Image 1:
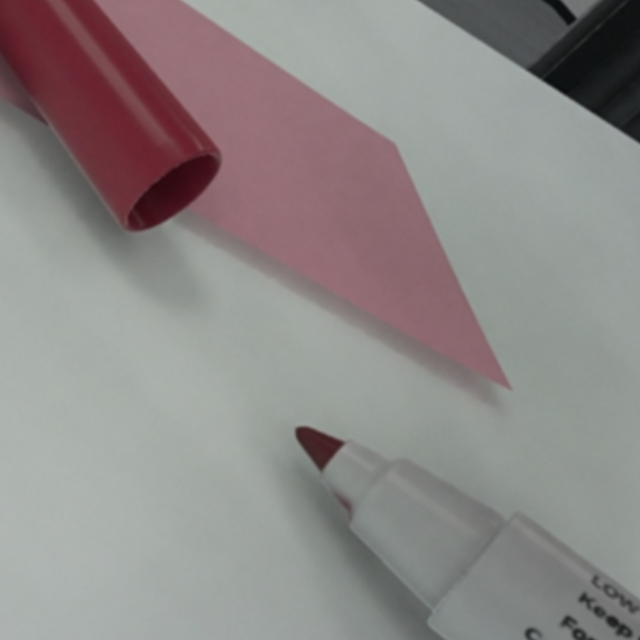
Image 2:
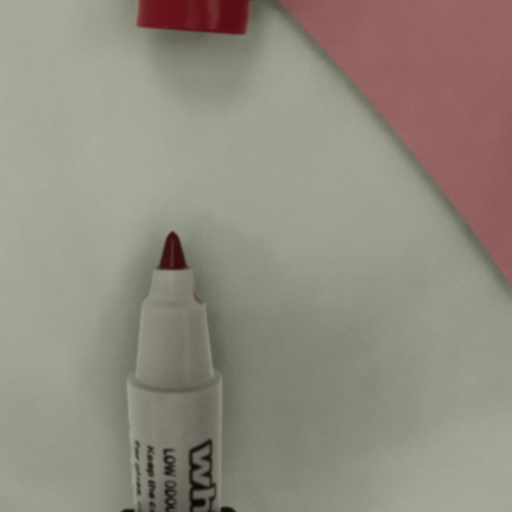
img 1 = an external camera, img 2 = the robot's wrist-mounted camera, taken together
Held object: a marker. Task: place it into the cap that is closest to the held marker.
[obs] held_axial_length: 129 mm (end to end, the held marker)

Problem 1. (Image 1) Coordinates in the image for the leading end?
(294, 427)
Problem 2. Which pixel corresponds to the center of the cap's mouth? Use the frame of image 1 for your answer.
(173, 193)
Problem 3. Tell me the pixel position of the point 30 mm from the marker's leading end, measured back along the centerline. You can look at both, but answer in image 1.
(510, 595)
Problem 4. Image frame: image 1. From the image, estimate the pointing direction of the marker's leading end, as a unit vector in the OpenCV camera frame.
[-0.72, -0.58, 0.38]
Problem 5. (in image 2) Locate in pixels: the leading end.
(172, 230)
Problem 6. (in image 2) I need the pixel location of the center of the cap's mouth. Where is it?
(191, 30)
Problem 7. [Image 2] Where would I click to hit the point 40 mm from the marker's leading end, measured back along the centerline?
(175, 453)
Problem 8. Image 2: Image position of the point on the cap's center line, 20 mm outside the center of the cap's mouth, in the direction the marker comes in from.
(180, 166)
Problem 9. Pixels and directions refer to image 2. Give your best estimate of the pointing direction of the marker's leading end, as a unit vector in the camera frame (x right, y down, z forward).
[0.00, -0.97, -0.22]
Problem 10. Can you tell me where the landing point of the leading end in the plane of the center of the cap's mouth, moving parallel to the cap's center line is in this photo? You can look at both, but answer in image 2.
(187, 30)
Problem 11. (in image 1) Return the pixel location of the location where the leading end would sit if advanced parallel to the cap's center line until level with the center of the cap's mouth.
(142, 224)
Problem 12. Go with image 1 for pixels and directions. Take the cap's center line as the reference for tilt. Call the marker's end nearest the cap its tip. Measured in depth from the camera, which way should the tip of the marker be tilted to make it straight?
Toward the camera
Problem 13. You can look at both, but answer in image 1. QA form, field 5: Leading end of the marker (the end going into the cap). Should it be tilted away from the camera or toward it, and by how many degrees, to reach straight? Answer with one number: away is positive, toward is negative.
-3°
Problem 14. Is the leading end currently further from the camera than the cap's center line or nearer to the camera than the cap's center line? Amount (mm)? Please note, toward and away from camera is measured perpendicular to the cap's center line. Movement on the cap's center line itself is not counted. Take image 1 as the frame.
Further, 2.3 mm
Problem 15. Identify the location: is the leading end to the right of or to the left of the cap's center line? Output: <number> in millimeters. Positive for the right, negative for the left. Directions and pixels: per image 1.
-5.5
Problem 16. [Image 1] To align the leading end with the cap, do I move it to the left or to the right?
Right
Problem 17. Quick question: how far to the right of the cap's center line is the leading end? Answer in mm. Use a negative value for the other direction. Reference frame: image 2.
-0.5
